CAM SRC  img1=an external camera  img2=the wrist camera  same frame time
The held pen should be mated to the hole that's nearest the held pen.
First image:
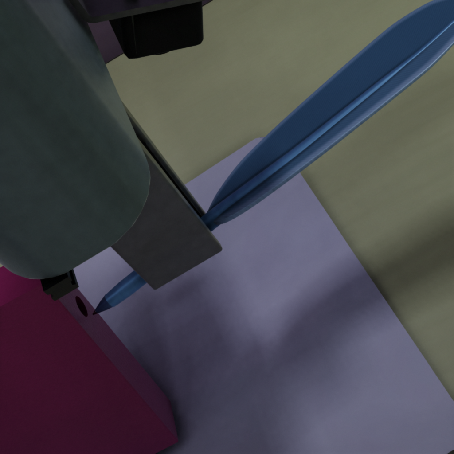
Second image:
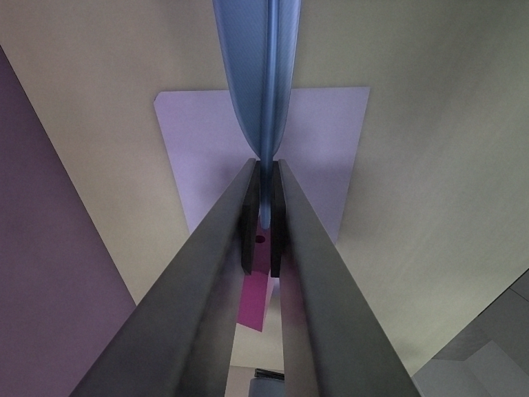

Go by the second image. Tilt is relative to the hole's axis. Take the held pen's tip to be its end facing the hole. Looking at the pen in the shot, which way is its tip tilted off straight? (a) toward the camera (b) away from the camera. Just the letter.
b
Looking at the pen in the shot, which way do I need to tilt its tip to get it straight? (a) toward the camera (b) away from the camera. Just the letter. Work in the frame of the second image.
a
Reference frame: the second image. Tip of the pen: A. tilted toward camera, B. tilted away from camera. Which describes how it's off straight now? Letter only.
B
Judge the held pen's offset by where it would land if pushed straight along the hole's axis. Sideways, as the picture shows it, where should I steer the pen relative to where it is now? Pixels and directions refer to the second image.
Further left
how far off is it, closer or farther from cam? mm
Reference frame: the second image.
farther, 2.8 mm
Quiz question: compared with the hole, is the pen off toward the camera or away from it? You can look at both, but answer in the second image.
Away from it
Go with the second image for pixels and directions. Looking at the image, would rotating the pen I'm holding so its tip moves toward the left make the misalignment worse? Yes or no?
No
